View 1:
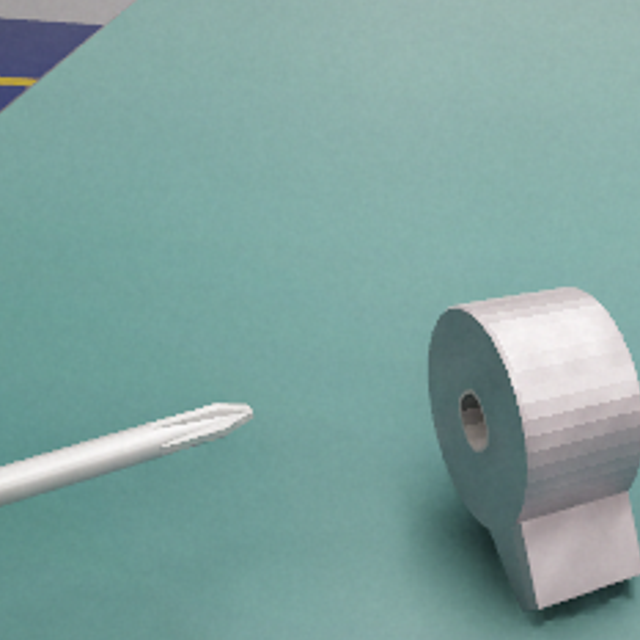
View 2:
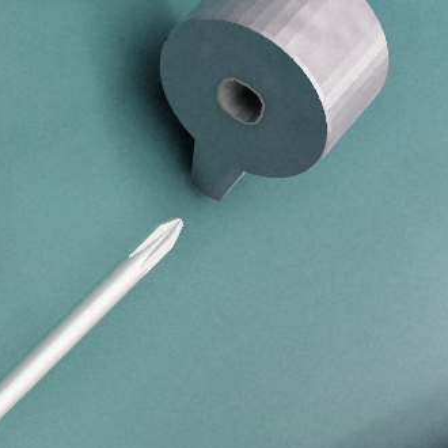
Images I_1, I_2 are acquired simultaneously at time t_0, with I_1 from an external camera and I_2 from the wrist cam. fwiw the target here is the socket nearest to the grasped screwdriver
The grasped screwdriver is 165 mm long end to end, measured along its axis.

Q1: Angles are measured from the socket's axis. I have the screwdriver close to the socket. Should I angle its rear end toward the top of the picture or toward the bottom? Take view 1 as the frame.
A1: Top
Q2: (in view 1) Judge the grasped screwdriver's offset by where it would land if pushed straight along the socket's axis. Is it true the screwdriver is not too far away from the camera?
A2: Yes
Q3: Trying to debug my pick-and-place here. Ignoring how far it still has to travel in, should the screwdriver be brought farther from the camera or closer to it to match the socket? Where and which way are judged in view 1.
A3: Farther
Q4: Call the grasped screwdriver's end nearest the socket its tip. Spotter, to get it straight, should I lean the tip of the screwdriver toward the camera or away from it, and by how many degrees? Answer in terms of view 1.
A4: Away from the camera, 3.5°
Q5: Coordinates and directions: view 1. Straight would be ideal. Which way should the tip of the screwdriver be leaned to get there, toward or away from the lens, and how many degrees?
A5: Away from the lens, 3.5°
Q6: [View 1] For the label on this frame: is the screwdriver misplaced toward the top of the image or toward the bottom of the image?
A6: Top
